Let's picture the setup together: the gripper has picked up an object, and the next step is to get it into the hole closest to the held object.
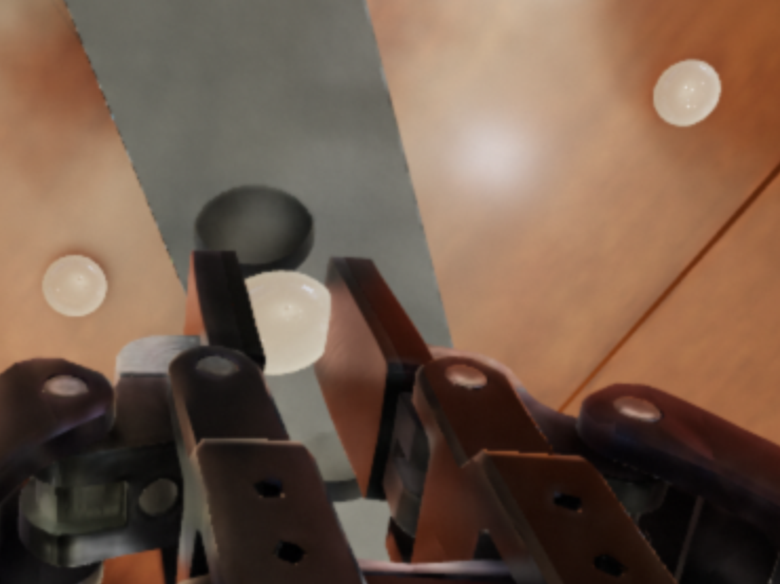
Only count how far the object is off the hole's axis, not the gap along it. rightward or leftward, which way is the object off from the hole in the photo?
rightward
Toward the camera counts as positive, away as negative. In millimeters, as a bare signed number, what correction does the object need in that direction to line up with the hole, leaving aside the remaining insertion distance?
-2.3
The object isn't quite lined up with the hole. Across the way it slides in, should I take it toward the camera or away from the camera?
away
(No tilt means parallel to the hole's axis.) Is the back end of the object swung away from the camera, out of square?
Yes
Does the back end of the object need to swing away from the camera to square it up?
No
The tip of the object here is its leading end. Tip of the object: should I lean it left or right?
Right.
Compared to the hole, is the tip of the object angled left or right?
Left.
